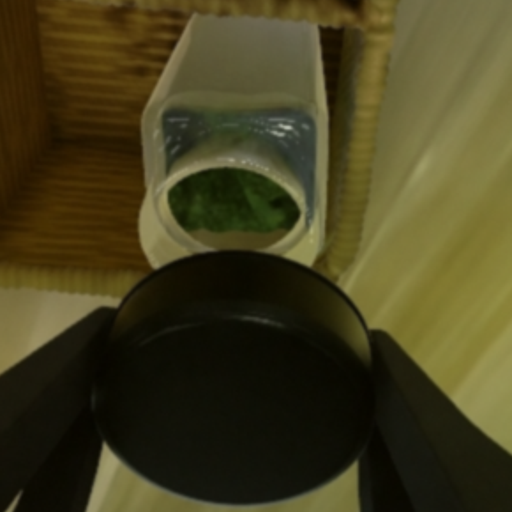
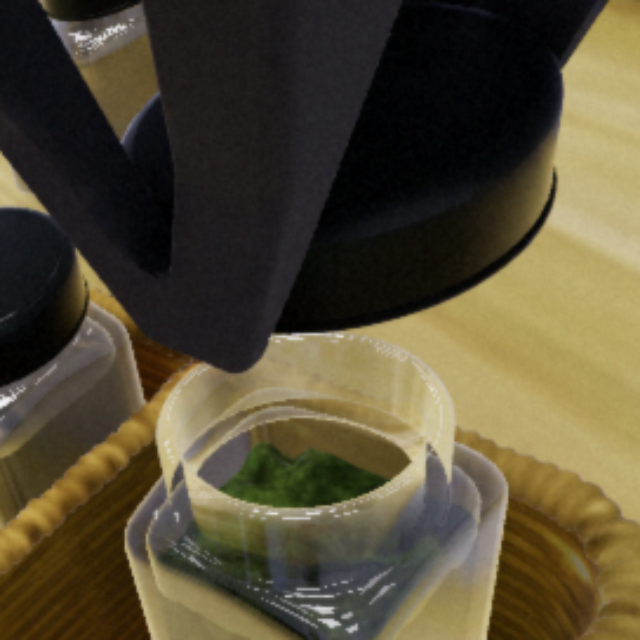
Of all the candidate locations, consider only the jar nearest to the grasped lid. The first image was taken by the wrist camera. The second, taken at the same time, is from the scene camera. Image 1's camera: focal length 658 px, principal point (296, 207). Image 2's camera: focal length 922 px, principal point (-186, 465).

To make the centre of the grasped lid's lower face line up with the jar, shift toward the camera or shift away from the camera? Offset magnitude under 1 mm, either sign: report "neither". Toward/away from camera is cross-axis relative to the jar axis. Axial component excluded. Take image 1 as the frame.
Toward

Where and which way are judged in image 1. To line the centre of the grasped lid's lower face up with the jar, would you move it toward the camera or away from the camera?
Toward
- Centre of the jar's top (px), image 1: (228, 237)
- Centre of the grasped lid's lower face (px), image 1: (240, 357)
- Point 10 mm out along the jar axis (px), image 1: (223, 266)
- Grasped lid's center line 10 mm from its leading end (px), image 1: (235, 403)
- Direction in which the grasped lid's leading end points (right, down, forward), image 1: [0.01, -0.51, 0.86]
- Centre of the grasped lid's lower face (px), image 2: (320, 208)
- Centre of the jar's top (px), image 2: (294, 416)
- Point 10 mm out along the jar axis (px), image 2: (289, 366)
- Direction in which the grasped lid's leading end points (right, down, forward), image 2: [0.40, 0.64, 0.65]
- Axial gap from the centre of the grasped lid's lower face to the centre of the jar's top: 33 mm
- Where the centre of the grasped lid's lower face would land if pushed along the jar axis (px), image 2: (330, 398)
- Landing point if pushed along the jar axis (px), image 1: (253, 246)
